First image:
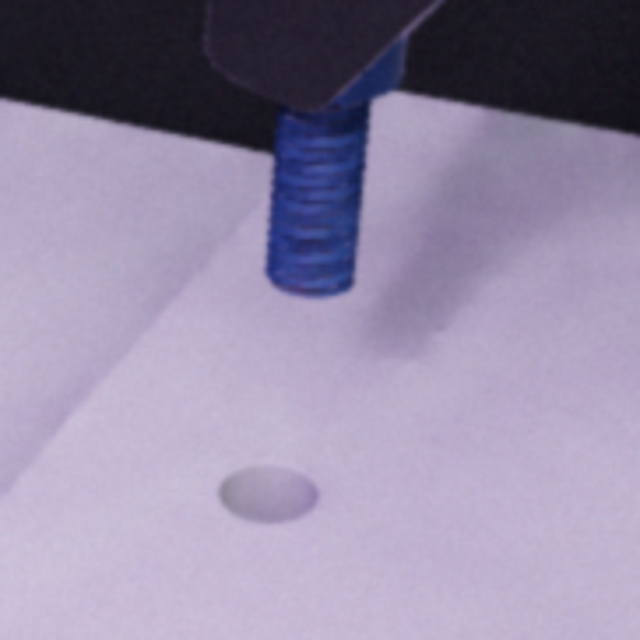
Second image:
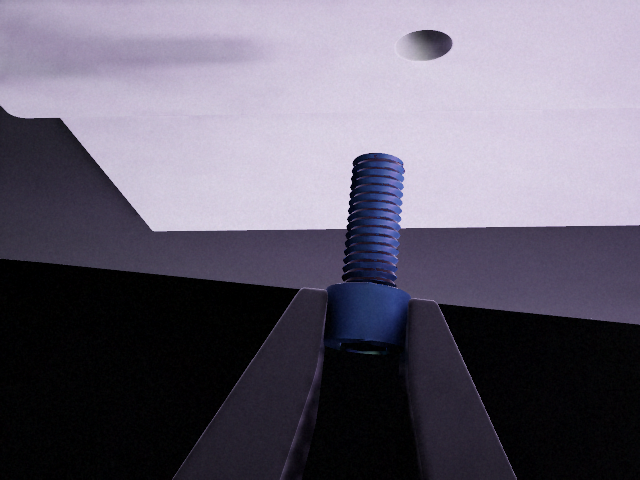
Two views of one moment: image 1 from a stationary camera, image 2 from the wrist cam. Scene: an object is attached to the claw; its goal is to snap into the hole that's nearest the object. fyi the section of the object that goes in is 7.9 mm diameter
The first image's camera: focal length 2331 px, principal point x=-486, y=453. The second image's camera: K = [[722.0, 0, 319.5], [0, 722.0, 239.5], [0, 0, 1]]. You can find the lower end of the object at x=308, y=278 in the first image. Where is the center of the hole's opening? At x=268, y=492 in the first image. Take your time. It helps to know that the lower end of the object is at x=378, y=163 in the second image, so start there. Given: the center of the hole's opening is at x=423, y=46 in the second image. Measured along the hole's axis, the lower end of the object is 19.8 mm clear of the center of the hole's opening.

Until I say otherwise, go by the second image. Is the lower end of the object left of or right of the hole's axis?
Left
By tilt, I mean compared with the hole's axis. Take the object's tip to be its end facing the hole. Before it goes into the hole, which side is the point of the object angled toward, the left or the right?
It's angled toward the right.
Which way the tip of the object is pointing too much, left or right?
It points too much to the right.
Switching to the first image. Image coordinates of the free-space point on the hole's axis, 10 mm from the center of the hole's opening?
x=271, y=408
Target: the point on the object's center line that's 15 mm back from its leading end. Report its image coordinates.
x=322, y=128
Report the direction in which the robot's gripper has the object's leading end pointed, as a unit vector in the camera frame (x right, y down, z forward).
[0.10, 0.84, 0.53]
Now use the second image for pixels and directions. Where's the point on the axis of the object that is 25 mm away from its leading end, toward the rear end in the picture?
x=365, y=327
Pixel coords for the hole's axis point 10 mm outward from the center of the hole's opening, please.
x=426, y=103
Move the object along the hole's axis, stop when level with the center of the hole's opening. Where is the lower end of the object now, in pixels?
x=375, y=48
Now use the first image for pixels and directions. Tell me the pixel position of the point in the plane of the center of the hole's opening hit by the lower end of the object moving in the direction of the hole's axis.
x=300, y=448
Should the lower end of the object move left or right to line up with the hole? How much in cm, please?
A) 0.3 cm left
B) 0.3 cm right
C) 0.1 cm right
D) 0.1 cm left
A
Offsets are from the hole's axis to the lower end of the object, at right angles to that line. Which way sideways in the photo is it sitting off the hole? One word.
right
